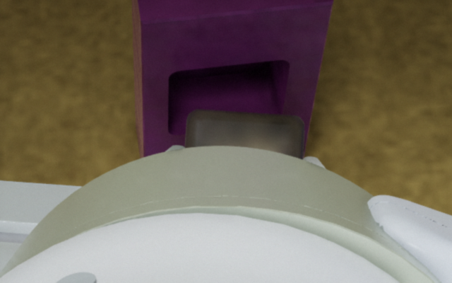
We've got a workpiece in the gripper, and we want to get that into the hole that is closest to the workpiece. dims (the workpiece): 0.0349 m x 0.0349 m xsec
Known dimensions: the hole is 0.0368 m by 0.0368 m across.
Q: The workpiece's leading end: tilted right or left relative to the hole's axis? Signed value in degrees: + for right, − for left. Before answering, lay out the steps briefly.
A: Leading end at (244, 120)
10 mm back along its center line: (242, 152)
If it were straight, that would be at (250, 148)
The difference has a component of 8.1 px left
At about 3.3 px/mm, that's 8.1 / 3.3 = 2.5 mm
Its rear end leans asin(2.5 / 10) = 14° that way, so its leading end points right
So: 14
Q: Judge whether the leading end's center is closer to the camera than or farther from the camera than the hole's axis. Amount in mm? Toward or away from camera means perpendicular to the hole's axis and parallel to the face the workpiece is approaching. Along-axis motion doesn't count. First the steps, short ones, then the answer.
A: Leading end at (244, 120), hole at (227, 98)
Gap along the axis ≈ 9.1 mm
Pushed straight in, it lands at (240, 95)
Its miss has a component of 1.3 px closer to the camera
Scale that way ≈ 1.71 px/mm
Offset = 1.3 / 1.71 = 0.8 mm
So: closer, 0.8 mm
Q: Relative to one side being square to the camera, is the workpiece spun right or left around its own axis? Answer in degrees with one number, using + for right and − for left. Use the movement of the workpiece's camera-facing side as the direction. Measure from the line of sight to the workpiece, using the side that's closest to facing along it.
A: 1
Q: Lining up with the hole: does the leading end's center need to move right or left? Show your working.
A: Leading end at (244, 120), hole at (227, 98)
Gap along the axis ≈ 9.1 mm
Pushed straight in, it lands at (240, 95)
Its miss has a component of 13.2 px right
Scale that way ≈ 3.23 px/mm
Offset = 13.2 / 3.23 = 4.1 mm
So: left
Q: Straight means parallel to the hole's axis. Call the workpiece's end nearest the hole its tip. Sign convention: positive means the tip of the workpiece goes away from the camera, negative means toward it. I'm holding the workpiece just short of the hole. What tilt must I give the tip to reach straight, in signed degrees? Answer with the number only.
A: 21
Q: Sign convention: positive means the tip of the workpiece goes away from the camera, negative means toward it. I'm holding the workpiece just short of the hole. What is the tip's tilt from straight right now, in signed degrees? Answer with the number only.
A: -21
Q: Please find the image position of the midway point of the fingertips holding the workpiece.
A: (242, 180)
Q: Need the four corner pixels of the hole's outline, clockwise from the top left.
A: (168, 72), (290, 58), (281, 123), (168, 136)
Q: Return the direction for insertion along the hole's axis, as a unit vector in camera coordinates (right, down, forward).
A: [-0.16, -0.85, 0.50]
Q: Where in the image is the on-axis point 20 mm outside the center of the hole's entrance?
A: (237, 154)
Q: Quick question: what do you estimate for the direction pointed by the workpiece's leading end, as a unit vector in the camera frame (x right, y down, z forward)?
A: [0.06, -0.99, 0.15]
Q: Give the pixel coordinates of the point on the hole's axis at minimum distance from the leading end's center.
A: (232, 123)
